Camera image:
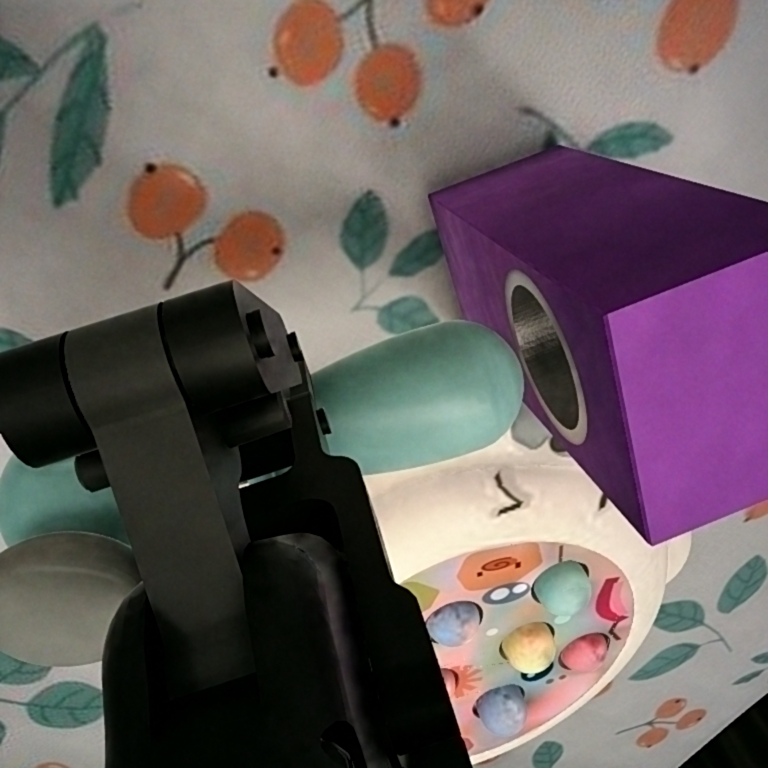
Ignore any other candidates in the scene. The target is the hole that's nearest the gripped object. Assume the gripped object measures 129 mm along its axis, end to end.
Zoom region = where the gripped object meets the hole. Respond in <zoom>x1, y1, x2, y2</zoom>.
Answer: <zoom>270, 190, 650, 570</zoom>
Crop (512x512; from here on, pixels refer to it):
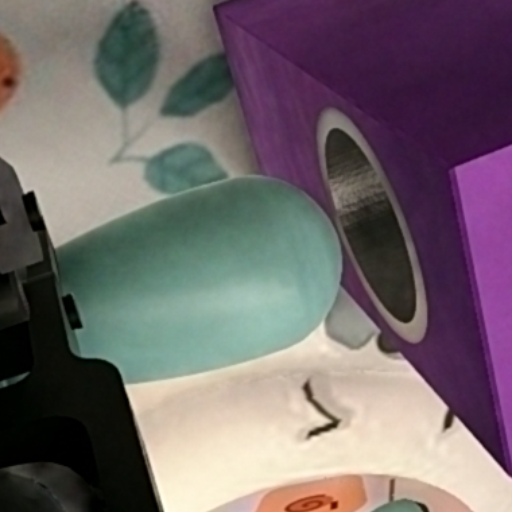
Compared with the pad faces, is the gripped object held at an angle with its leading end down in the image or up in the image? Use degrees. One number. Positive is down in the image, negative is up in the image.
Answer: 1
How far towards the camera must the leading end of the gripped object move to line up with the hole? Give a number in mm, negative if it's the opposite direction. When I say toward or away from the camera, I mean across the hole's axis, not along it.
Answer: -2.1
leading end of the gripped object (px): (336, 240)
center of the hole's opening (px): (368, 226)
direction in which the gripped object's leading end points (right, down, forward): [0.96, -0.29, 0.04]
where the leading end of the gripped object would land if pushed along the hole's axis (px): (371, 226)
